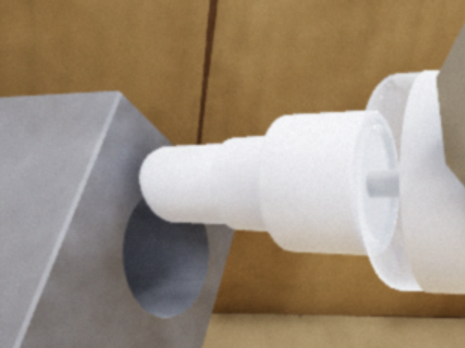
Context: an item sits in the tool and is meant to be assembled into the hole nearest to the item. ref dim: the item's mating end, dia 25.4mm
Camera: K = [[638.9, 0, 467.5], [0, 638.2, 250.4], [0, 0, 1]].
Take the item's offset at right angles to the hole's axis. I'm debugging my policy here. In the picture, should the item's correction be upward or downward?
Downward
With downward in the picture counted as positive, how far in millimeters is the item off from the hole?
-13.9 mm
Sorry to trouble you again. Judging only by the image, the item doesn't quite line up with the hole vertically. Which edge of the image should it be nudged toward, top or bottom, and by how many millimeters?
Bottom, 13.9 mm
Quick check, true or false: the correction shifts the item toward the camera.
False
